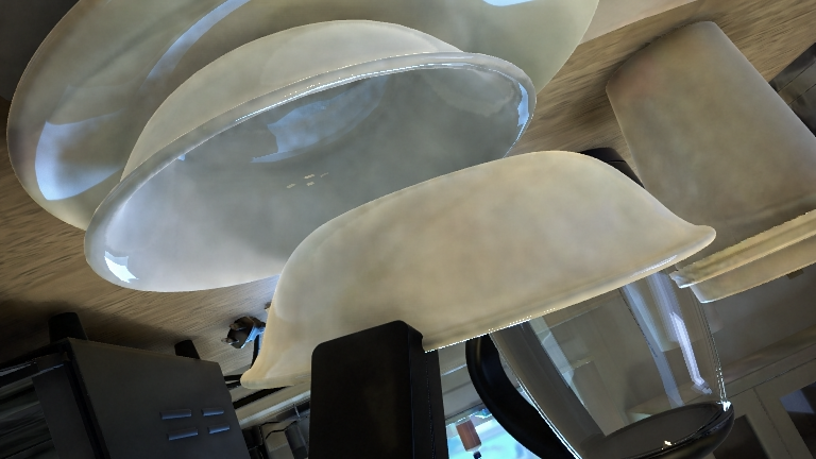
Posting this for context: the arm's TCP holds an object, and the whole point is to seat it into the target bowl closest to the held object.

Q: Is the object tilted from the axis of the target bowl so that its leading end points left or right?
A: Right

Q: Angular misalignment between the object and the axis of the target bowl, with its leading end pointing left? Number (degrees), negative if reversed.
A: -5

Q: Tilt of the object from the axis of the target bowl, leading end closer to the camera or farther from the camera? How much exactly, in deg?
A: 10° closer

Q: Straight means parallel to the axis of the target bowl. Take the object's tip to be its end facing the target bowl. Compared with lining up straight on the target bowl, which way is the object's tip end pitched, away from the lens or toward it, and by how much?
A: Toward the lens, 10°
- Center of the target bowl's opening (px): (332, 200)
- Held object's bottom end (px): (432, 194)
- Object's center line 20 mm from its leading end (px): (453, 256)
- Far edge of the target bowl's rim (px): (364, 242)
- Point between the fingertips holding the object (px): (375, 345)
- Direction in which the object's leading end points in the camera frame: [-0.31, -0.95, 0.07]
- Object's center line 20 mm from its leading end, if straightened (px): (459, 253)
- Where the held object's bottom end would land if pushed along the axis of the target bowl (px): (418, 161)
